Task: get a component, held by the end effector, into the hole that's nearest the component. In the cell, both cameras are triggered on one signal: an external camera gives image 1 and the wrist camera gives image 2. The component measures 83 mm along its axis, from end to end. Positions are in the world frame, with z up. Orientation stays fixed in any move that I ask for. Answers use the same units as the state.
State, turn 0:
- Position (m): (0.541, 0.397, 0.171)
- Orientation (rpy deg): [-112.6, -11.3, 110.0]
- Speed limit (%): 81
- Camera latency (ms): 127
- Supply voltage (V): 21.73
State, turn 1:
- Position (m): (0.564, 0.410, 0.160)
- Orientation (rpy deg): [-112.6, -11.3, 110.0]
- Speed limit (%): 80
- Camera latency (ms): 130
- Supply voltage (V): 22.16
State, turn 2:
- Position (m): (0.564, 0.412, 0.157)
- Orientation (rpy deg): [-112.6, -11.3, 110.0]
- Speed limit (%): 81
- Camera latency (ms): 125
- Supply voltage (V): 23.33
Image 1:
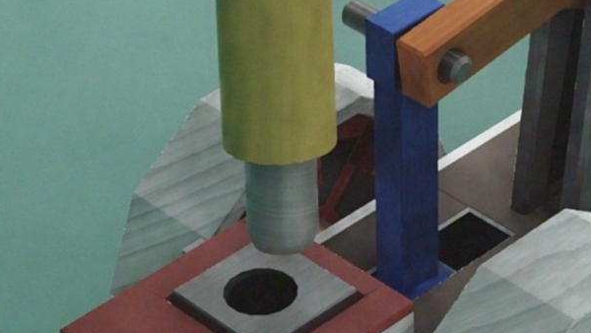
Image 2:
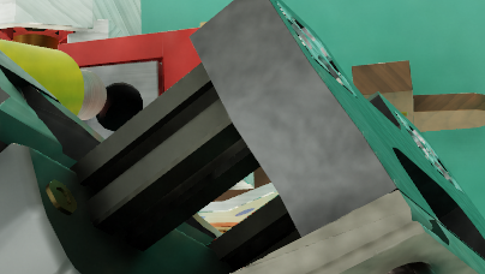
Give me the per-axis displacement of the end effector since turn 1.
(0.000, 0.002, -0.003)
